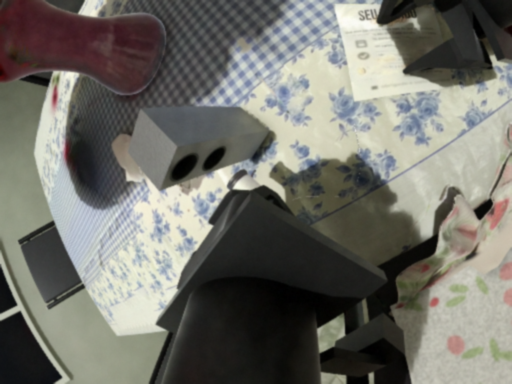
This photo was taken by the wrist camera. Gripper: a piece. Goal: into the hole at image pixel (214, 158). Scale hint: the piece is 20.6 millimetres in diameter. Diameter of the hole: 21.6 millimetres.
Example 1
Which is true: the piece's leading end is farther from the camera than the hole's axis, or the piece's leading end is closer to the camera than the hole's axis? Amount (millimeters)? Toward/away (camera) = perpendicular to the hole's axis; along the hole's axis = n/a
12 mm farther
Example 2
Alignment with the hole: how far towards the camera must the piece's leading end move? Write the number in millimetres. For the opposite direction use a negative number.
12
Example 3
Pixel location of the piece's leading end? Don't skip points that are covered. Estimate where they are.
(235, 178)
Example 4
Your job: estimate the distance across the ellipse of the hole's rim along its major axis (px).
28
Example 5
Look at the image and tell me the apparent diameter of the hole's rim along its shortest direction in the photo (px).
11
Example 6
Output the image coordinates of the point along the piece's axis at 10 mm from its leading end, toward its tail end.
(244, 186)
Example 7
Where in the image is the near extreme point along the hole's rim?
(210, 154)
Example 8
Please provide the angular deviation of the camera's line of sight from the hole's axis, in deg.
67.0
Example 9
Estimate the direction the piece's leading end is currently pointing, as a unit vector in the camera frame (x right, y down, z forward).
[-0.72, -0.67, 0.20]
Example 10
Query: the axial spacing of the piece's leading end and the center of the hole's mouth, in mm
20
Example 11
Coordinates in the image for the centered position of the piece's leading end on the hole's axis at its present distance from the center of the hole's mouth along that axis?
(232, 175)
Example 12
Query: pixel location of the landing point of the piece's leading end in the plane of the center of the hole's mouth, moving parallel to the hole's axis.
(218, 162)
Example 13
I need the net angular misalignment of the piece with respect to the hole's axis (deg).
1.5
